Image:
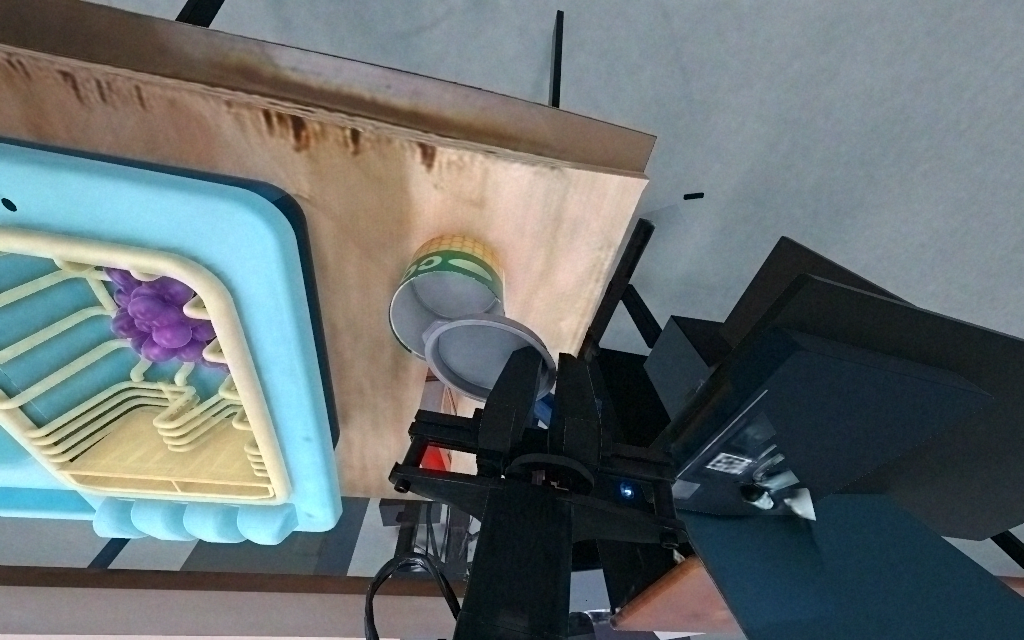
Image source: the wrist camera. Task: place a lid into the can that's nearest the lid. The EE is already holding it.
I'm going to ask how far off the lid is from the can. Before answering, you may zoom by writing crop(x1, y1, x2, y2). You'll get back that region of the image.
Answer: crop(280, 160, 600, 480)
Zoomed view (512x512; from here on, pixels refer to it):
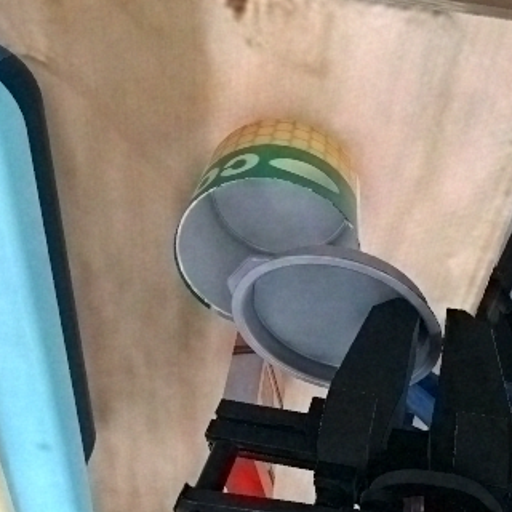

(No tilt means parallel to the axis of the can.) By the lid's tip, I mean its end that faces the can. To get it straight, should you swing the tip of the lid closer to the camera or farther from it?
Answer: farther

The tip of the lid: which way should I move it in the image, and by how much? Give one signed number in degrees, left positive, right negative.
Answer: 11°

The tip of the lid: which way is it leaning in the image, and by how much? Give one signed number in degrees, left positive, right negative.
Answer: -11°

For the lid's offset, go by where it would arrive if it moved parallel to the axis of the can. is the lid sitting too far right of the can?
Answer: yes

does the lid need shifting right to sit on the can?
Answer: no

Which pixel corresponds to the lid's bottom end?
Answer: (341, 311)

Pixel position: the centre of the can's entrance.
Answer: (269, 258)

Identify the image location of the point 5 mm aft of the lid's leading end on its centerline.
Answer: (337, 324)

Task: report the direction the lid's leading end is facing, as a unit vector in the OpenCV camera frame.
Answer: [0.19, -0.70, 0.69]

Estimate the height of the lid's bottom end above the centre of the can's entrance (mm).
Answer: 29.1 mm

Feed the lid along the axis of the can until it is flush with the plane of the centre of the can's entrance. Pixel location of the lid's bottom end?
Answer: (342, 257)
